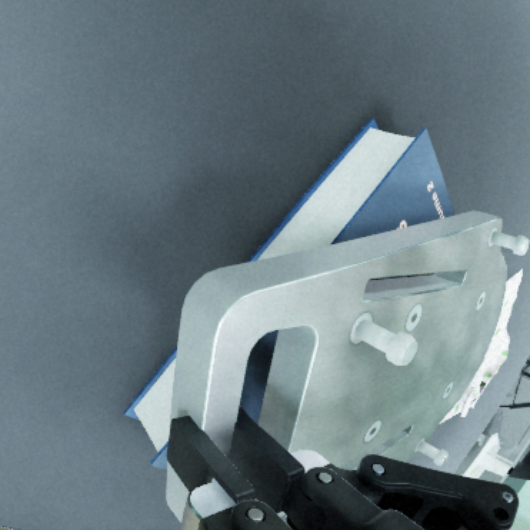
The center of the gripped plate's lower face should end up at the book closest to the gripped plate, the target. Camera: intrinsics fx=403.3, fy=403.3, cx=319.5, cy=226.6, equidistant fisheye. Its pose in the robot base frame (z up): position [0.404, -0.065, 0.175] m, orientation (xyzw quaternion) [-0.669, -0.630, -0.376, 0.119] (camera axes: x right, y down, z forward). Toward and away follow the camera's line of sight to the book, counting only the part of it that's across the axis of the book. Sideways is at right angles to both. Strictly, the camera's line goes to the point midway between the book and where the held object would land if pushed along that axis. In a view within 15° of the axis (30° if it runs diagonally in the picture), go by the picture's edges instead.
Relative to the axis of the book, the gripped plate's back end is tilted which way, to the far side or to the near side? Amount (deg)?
far side, 1 degree
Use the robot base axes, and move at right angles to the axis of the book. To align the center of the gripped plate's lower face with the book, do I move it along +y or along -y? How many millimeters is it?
+y, 6 mm
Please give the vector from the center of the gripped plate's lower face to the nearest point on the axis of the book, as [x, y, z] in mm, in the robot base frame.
[18.6, 5.8, 0.0]
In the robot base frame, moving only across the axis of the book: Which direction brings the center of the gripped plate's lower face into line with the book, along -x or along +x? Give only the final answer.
+x
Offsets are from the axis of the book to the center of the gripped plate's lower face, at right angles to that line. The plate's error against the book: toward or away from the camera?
Toward
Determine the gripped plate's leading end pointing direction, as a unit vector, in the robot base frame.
[0.05, -0.06, -1.00]
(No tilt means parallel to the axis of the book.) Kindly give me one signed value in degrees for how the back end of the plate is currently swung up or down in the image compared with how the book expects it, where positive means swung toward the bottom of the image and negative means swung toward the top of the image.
-4°
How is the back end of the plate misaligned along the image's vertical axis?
Tilted up
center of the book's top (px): (363, 355)
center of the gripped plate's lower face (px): (390, 355)
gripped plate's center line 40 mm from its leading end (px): (447, 385)
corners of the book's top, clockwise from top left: (426, 128), (475, 282), (315, 494), (150, 466)
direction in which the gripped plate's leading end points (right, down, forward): [-0.70, -0.26, 0.67]
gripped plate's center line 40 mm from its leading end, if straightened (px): (444, 389)
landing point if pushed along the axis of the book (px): (361, 336)
